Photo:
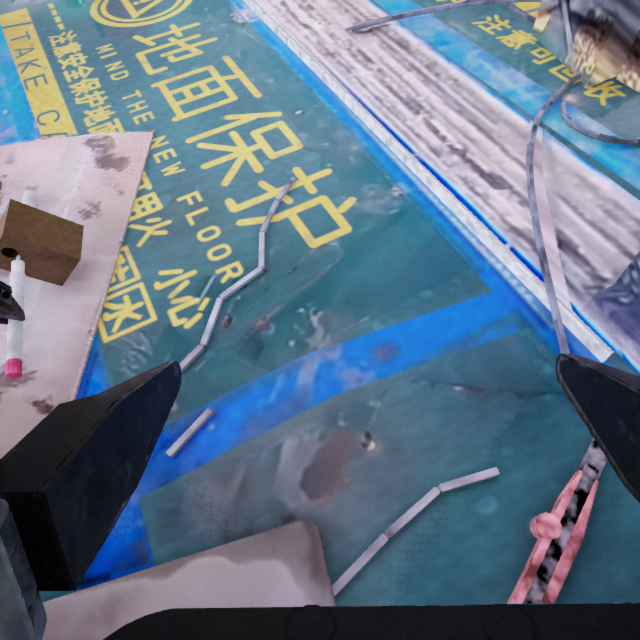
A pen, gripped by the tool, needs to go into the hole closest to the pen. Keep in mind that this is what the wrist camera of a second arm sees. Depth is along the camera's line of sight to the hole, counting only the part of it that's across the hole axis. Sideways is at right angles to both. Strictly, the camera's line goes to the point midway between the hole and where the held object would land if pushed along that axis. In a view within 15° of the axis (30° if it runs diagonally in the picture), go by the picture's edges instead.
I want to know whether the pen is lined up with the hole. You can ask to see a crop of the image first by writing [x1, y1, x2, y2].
[0, 220, 100, 320]
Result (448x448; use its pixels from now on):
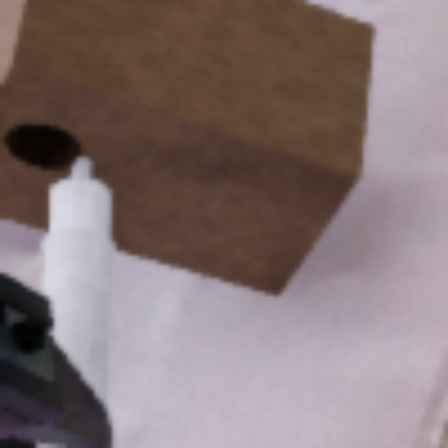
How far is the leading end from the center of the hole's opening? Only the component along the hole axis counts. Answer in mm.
3.7 mm
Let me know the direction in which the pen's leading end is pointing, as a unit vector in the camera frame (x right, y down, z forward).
[-0.27, -0.84, 0.48]
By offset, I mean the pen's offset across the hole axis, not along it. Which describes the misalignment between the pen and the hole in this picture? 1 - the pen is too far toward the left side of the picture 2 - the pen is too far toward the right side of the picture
2
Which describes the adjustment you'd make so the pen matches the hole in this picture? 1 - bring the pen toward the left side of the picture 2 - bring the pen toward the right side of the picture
1
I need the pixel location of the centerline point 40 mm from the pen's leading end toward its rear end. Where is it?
(75, 330)
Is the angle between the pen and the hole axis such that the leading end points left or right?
left
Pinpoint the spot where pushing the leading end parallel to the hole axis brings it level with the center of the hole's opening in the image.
(85, 144)
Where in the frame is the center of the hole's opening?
(43, 146)
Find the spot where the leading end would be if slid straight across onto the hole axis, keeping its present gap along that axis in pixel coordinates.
(40, 161)
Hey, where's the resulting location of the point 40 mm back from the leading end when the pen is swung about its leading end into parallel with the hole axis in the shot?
(51, 323)
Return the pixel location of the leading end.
(82, 159)
